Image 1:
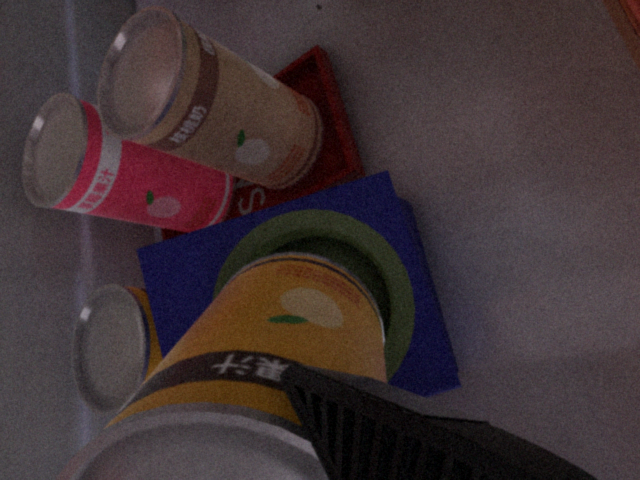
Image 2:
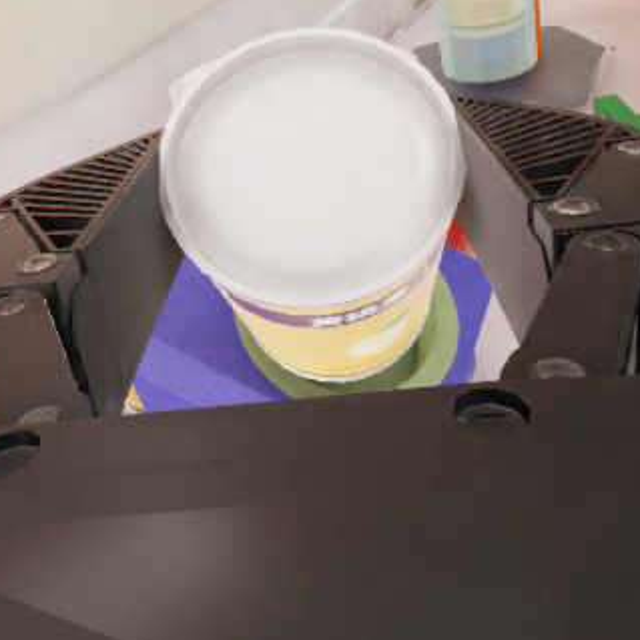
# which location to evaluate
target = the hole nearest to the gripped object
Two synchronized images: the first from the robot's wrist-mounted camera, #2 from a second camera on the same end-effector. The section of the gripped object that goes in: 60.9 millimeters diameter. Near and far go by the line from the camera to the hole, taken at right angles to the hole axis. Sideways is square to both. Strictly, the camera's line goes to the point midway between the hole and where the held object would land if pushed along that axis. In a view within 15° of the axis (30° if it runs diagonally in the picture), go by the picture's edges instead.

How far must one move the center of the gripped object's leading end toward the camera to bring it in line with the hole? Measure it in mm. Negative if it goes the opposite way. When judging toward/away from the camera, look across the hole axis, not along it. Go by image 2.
-8
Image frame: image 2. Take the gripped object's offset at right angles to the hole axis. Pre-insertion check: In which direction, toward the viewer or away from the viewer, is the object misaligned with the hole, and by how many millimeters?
Toward the viewer, 8 mm
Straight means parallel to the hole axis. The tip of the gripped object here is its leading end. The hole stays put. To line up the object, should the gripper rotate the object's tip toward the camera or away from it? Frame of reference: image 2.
Rotate the tip 20° toward the camera.
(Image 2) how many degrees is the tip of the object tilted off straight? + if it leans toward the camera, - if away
-20°
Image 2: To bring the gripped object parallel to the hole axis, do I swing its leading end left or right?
left
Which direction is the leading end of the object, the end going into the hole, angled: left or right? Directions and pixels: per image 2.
right
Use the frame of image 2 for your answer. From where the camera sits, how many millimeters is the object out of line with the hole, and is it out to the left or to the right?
7 mm, to the left
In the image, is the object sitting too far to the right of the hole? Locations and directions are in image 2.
No
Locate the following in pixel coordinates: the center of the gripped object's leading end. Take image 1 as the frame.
[296, 336]
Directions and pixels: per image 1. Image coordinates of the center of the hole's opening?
[311, 309]
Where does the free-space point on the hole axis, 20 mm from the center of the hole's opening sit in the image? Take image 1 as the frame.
[306, 308]
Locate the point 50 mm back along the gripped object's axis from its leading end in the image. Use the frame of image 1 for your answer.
[268, 421]
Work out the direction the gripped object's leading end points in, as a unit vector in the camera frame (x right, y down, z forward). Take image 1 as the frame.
[0.09, -0.23, 0.97]
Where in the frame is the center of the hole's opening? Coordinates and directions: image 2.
[347, 304]
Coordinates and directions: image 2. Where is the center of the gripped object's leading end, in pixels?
[334, 284]
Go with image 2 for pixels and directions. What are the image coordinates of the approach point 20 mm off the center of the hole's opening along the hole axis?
[361, 274]
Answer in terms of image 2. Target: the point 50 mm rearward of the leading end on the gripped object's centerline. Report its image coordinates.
[323, 230]
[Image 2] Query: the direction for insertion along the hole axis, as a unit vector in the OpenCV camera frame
[-0.17, 0.63, 0.76]
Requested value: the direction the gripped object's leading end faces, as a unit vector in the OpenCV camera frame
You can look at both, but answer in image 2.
[0.11, 0.41, 0.91]
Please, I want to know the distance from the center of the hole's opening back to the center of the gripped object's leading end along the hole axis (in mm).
20 mm
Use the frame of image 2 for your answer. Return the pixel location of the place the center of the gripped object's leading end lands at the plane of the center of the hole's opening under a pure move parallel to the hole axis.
[322, 314]
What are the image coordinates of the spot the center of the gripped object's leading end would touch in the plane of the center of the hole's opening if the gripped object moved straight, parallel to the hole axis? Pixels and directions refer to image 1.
[302, 333]
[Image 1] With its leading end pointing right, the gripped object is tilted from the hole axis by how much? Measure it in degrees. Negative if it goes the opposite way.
+1
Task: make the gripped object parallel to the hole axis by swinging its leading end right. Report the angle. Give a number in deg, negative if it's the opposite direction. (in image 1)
-1
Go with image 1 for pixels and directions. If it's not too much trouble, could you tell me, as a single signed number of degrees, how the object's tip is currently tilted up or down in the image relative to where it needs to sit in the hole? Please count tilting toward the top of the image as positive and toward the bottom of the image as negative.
+22°
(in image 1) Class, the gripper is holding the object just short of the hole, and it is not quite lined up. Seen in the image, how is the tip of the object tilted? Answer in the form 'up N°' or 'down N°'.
up 22°
